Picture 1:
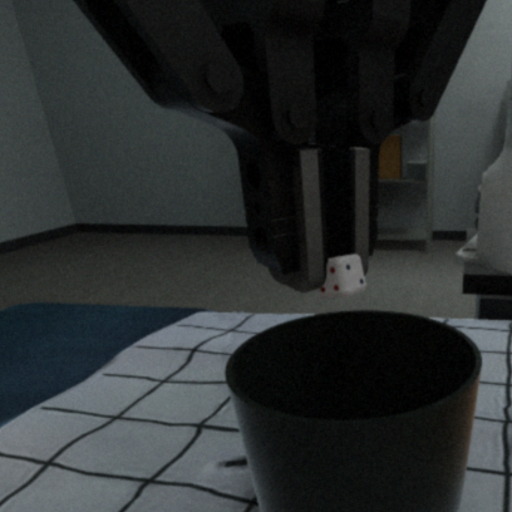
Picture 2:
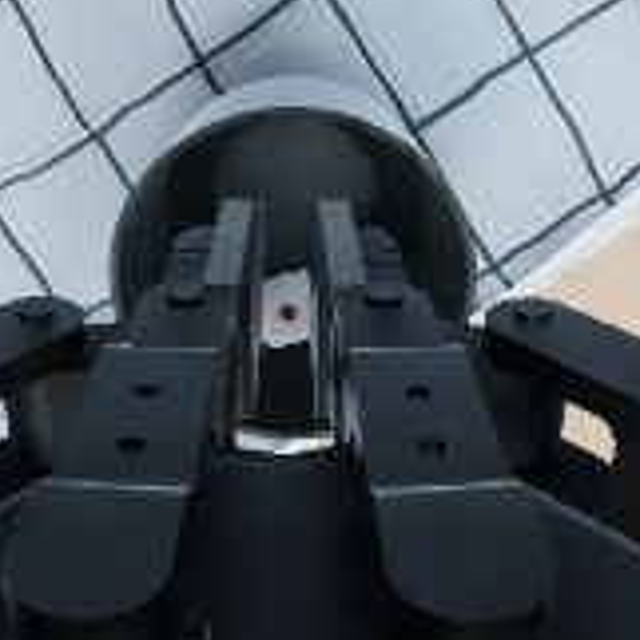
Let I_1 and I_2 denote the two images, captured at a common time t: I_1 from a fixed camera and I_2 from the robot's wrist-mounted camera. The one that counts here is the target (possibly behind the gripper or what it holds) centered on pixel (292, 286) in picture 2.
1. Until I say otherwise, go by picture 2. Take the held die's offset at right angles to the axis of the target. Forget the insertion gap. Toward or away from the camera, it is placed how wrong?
Too much toward the camera
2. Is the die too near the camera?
Yes
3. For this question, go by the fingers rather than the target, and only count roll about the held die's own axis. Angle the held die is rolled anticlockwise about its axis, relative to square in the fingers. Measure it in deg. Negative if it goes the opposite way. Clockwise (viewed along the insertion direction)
16.6
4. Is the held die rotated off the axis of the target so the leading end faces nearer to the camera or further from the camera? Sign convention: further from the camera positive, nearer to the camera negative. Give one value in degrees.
15.2
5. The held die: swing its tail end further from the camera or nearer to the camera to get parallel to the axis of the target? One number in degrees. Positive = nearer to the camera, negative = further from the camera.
-15.2
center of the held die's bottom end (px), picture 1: (343, 295)
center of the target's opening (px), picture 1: (356, 353)
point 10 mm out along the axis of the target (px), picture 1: (355, 323)
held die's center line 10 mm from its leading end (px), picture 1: (336, 261)
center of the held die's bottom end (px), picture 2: (288, 302)
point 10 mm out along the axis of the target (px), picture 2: (291, 306)
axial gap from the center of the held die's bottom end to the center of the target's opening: 1.76 cm
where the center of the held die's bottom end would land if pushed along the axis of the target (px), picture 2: (290, 266)
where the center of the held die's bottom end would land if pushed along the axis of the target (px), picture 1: (346, 349)
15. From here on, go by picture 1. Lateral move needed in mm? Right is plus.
3.0 mm
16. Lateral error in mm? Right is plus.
-3.0 mm
